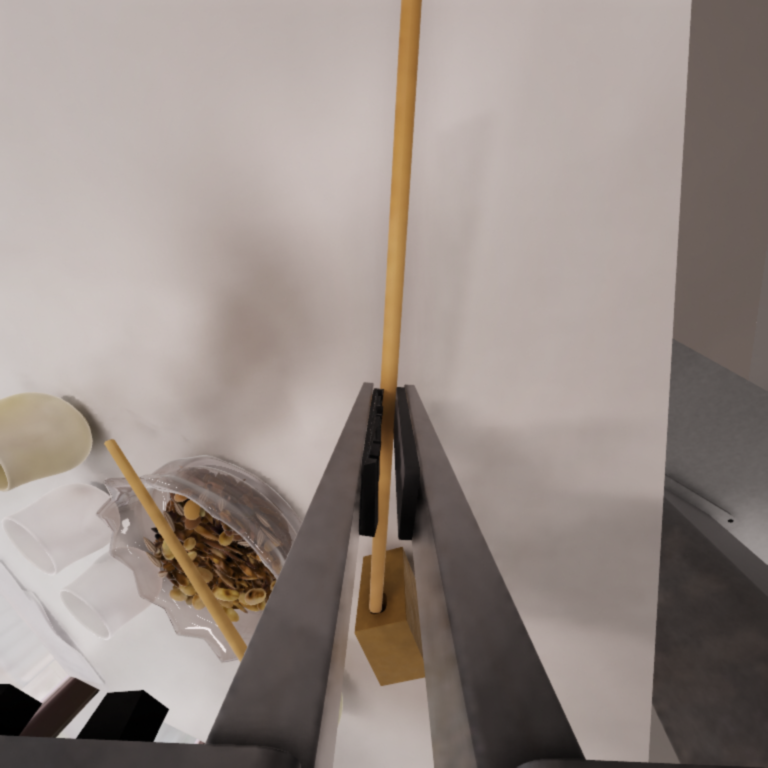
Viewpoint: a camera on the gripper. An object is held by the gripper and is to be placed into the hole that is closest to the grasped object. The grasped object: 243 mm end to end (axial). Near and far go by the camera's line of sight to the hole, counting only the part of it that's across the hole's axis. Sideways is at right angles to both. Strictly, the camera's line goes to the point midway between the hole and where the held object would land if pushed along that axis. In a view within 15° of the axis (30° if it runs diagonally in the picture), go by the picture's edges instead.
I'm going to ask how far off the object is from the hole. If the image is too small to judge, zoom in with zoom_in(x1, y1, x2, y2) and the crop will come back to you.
zoom_in(330, 560, 430, 660)
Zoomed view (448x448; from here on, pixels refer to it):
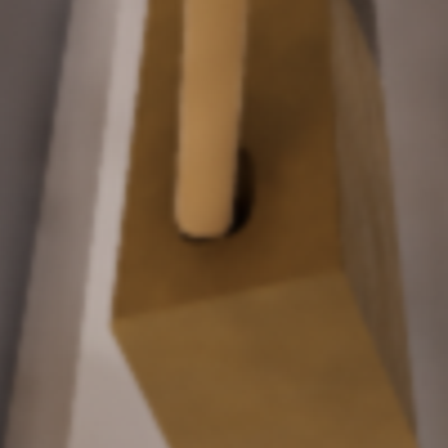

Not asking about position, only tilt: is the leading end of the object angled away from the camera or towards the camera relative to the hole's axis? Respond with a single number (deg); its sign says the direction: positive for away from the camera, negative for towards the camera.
+16

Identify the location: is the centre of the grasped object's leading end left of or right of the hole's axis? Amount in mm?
Left, 1.9 mm

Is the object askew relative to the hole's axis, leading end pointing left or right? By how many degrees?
Left, 16 deg

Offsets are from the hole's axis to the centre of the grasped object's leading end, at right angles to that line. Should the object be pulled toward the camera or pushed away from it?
pushed

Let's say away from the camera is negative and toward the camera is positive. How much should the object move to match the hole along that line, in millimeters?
-2.1 mm

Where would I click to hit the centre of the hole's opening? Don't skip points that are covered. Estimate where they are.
[215, 193]

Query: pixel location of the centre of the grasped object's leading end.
[204, 207]

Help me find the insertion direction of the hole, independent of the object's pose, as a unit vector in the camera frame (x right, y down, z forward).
[0.32, 0.92, 0.21]

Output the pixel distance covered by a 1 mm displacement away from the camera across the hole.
7.5

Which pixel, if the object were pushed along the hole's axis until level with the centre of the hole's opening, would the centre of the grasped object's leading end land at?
[209, 219]
